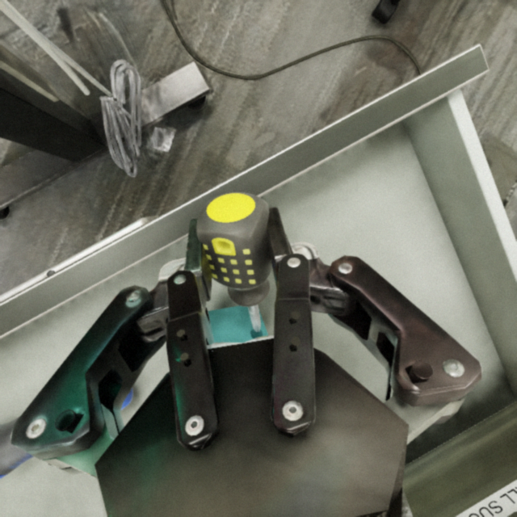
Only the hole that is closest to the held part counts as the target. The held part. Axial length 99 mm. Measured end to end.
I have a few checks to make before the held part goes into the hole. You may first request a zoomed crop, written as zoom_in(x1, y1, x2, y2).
zoom_in(220, 270, 320, 370)
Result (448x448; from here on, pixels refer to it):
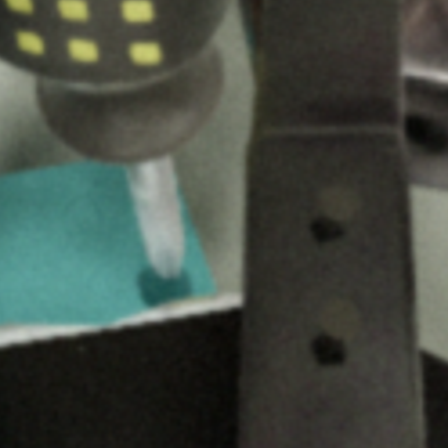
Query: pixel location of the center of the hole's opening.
[164, 286]
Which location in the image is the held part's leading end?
[171, 273]
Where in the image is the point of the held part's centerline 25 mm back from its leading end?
[147, 166]
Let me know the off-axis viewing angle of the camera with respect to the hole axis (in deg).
35.6
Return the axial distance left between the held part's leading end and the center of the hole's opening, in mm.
3.1
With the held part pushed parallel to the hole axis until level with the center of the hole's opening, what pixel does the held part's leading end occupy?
[169, 285]
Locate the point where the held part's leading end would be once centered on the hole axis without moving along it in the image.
[166, 273]
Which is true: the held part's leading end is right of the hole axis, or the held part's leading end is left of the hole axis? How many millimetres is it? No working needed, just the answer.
0.7 mm right
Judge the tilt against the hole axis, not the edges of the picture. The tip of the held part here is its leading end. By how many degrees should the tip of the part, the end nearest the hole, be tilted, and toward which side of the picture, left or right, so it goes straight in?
11.3° to the left
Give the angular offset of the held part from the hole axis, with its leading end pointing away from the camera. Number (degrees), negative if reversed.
3.5
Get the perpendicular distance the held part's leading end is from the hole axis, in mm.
0.7
